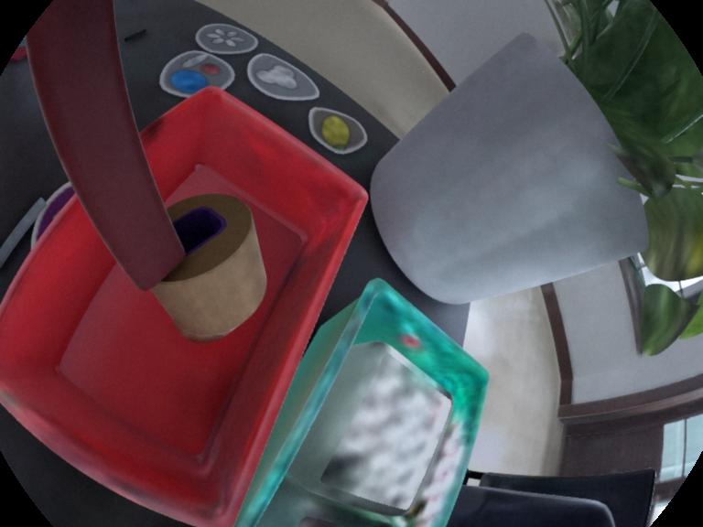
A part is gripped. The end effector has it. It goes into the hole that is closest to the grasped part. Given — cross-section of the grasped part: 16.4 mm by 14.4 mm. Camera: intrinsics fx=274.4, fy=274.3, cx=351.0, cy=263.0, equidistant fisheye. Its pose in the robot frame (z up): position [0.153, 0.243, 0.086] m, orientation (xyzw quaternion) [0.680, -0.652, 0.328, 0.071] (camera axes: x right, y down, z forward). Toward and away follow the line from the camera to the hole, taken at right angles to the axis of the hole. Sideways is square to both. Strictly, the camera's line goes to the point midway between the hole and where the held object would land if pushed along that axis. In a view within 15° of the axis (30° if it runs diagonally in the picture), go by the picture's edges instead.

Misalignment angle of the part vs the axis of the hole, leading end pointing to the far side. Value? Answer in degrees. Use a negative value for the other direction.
1.3

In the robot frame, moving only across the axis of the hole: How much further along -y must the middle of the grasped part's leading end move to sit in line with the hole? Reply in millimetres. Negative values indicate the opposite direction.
8.0

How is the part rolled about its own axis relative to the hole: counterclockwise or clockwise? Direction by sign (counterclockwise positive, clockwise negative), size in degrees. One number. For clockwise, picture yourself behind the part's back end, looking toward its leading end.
8.2

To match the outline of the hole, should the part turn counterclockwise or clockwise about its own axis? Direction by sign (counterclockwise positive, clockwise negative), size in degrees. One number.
-8.2

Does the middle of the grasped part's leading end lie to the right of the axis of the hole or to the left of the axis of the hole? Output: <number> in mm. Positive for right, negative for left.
-13.0

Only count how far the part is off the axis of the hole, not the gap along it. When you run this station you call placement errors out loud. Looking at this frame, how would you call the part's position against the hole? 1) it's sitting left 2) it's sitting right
1

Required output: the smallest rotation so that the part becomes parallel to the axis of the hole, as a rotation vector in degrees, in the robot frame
[0, 1, -1]

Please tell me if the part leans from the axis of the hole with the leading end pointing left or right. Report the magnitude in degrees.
Right, 0.8°

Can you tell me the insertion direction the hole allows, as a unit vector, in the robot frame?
[-0.36, -0.42, -0.83]

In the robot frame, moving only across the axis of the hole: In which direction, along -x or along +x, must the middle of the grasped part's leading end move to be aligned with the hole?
+x

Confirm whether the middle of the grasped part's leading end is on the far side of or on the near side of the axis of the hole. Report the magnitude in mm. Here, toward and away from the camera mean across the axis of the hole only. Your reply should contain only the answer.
Near side, 5.6 mm

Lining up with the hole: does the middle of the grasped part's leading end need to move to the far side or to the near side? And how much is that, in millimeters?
Far side, 5.6 mm

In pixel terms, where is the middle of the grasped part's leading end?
[154, 262]

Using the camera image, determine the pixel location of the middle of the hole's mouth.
[190, 230]

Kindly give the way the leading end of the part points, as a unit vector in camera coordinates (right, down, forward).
[-0.08, 0.65, 0.75]

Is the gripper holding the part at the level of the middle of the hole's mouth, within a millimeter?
Yes

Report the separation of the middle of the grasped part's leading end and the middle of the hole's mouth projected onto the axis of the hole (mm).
0.7 mm

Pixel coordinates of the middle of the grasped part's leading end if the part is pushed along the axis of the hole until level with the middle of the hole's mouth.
[155, 263]
